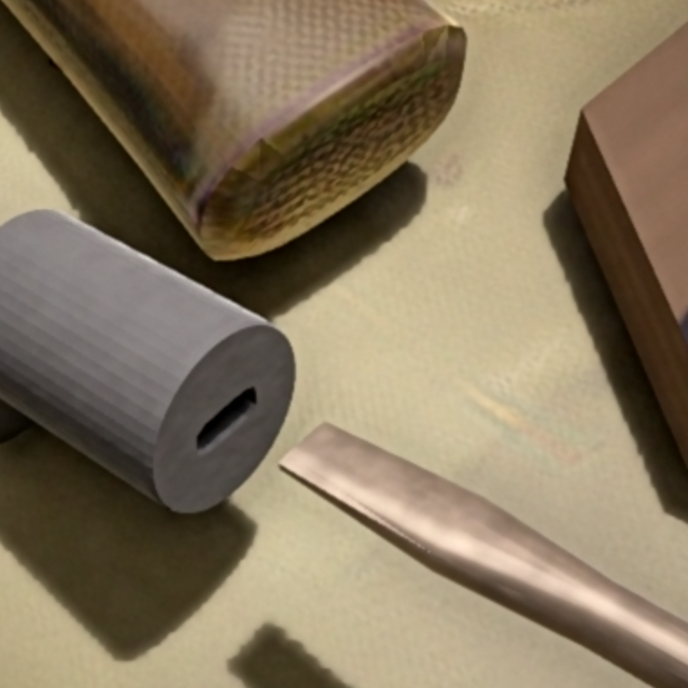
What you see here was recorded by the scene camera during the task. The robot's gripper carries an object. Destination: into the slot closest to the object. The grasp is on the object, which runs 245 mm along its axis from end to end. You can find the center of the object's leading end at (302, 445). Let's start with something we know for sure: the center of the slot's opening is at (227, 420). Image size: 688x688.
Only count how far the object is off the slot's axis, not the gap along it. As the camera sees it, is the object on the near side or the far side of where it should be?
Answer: the near side
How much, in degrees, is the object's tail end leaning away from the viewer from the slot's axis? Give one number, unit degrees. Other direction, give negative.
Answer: -1
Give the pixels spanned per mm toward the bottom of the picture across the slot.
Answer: 10.1
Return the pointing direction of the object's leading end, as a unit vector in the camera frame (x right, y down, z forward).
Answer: [-0.70, -0.40, 0.59]
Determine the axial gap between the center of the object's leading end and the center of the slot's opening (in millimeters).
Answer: 9.4
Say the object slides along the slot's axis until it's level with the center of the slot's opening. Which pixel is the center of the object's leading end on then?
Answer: (230, 402)
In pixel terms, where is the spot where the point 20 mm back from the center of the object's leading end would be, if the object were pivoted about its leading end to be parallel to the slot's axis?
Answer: (478, 548)
